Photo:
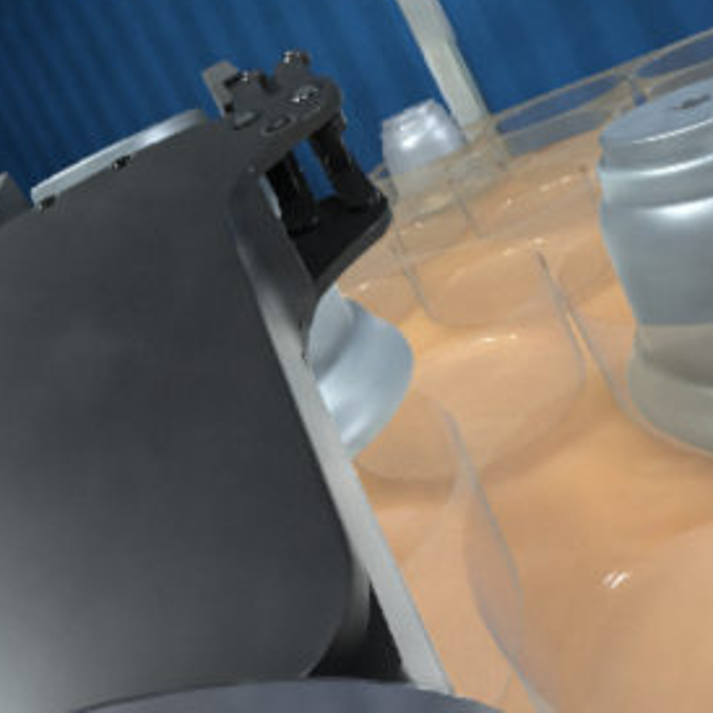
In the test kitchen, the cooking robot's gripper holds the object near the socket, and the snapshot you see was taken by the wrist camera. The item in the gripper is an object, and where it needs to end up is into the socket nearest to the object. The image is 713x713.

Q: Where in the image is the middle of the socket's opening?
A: (273, 494)

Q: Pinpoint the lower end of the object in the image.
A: (256, 419)

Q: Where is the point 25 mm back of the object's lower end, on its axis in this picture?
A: (215, 339)

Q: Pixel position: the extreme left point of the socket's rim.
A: (97, 599)

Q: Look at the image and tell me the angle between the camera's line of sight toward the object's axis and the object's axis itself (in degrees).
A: 67

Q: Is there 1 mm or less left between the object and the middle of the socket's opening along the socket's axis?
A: no

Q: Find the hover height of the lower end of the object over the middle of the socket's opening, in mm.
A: 17

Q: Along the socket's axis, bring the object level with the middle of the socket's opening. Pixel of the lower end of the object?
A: (283, 472)

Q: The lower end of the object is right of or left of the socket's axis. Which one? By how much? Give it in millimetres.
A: 5 mm right

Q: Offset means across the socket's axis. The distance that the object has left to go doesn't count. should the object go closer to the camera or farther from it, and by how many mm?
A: closer to the camera, 7 mm

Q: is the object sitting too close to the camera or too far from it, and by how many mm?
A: too far from the camera, 7 mm
